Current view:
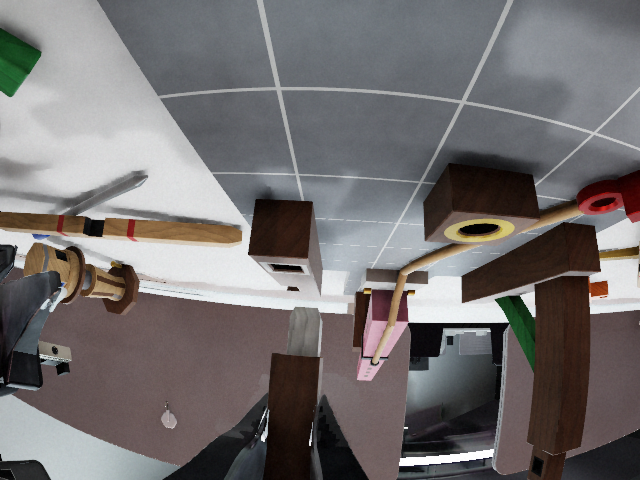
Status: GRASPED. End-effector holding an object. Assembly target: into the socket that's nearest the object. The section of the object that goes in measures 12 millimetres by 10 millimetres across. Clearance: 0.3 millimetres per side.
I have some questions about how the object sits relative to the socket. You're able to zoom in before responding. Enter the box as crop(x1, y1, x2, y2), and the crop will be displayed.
crop(230, 230, 430, 430)
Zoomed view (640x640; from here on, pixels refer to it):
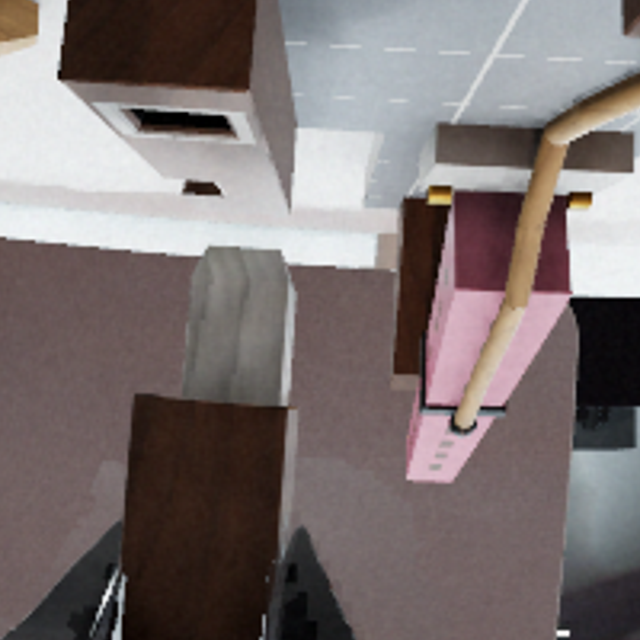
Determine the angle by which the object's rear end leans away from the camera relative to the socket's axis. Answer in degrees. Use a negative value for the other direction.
-4.3
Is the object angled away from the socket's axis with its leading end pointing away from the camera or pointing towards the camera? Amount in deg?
Away, 4.3°
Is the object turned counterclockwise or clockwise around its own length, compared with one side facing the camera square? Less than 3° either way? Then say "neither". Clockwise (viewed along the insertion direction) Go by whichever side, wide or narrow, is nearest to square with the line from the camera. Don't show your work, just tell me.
Counterclockwise
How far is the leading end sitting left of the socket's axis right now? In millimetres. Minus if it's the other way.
-8.7
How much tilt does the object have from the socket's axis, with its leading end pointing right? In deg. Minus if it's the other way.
+0.2
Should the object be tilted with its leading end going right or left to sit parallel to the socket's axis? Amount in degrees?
Left, 0.2°
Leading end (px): [248, 253]
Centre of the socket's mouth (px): [178, 124]
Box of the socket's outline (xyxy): [114, 107, 236, 139]
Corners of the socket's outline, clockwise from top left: [114, 107], [224, 115], [236, 139], [138, 132]
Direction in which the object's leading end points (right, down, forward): [0.07, -0.93, 0.35]
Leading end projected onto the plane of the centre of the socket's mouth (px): [258, 133]
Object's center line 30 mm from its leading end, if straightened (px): [227, 529]
